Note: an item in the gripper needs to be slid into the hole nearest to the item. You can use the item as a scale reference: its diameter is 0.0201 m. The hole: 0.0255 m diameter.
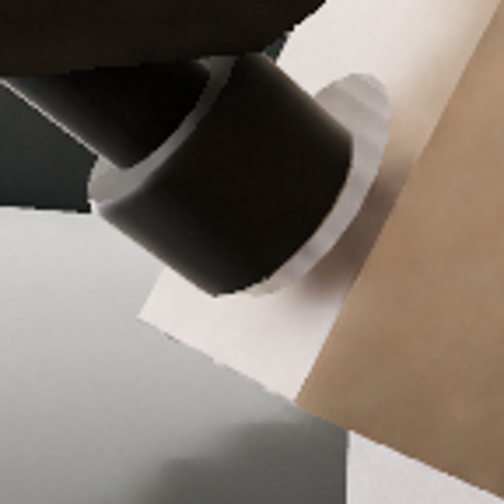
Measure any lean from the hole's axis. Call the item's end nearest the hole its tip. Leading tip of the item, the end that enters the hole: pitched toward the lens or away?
Toward the lens

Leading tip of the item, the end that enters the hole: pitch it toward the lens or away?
Away

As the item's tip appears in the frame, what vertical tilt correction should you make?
Tip tilted up

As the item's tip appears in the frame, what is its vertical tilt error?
Tip tilted down

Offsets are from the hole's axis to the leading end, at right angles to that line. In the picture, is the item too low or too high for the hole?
It's too low in the picture.

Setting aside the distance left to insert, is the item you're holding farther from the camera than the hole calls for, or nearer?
Nearer

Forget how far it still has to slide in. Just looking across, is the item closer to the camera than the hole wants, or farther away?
closer
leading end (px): [281, 213]
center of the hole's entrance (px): [305, 181]
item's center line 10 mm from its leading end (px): [197, 146]
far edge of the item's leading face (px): [248, 193]
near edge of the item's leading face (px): [320, 236]
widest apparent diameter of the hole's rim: 252 px
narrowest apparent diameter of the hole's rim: 110 px
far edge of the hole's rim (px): [260, 157]
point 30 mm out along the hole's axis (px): [23, 14]
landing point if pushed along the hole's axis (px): [317, 234]
